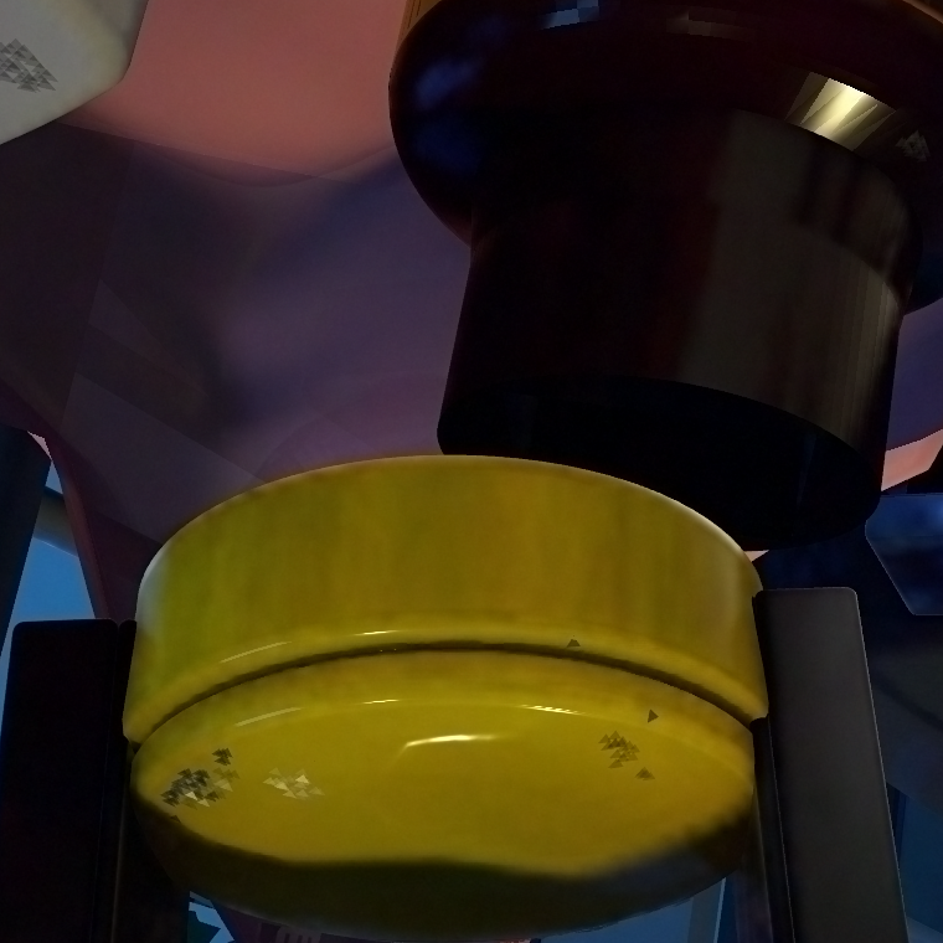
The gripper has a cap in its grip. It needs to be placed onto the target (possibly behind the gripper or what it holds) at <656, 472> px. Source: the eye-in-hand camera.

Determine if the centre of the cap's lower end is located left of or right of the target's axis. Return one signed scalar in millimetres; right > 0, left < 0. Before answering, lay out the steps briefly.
Leading end at (454, 628), target at (656, 472)
Gap along the axis ≈ 15.8 mm
Pushed straight on, it lands at (497, 406)
Its miss has a component of 168.0 px left
Scale that way ≈ 14.43 px/mm
Offset = 168.0 / 14.43 = 11.6 mm
Answer: -11.6
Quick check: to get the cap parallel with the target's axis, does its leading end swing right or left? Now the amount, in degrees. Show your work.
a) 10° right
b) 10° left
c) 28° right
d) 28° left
Leading end at (454, 628)
10 mm back along its center line: (454, 770)
If it were straight, that would be at (426, 778)
The difference has a component of 27.9 px right
At about 16.04 px/mm, that's 27.9 / 16.04 = 1.7 mm
Its rear end leans asin(1.7 / 10) = 10° that way, so its leading end points left
Answer: a
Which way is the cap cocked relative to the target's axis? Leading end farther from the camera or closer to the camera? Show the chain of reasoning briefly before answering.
If it were straight, the cap would be seen about 74° from end-on
It's seen about 62° from end-on
Its rear end leans 74 - 62 = 12° closer to the camera, so its leading end points farther from the camera
Answer: farther
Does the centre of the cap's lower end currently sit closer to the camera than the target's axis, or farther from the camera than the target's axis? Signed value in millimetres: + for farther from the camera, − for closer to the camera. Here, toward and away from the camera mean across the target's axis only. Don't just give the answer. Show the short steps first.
Leading end at (454, 628), target at (656, 472)
Gap along the axis ≈ 15.8 mm
Pushed straight on, it lands at (497, 406)
Its miss has a component of 37.2 px closer to the camera
Scale that way ≈ 5.45 px/mm
Offset = 37.2 / 5.45 = 6.8 mm
Answer: -6.8
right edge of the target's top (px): (877, 510)
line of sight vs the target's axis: 68°
